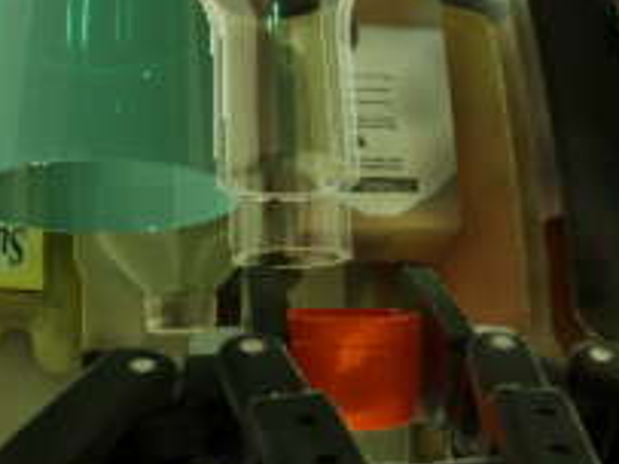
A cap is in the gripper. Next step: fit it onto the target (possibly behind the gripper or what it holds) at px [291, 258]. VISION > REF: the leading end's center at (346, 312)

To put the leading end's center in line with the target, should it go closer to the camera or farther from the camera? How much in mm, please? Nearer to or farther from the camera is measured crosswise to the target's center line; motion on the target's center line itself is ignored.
Hard to tell from this view: probably between 5 mm closer and 10 mm farther. I'd look again from closer, or from another side.
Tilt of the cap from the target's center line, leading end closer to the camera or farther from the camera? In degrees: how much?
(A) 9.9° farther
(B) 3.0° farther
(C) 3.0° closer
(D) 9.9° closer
D
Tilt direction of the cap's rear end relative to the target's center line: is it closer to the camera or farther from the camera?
Farther
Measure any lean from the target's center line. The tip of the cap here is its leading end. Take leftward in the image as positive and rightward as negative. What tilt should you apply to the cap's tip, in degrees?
2.6°
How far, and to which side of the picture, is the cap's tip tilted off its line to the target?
2.6° to the right
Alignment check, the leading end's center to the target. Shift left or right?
Left
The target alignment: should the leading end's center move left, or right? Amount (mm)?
Left, 11 mm
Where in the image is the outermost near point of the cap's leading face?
(349, 318)
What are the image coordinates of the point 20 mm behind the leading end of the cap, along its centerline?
(345, 404)
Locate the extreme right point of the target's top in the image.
(352, 256)
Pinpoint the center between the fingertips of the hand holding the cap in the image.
(335, 305)
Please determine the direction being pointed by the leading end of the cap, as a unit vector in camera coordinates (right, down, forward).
[0.00, -1.00, -0.04]
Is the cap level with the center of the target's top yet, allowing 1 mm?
No
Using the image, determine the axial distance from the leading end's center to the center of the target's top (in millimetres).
12 mm
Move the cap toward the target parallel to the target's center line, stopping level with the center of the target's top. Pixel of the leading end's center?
(344, 258)
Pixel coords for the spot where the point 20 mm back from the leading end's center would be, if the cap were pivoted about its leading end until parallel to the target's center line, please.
(350, 406)
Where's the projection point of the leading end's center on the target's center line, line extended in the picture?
(293, 313)
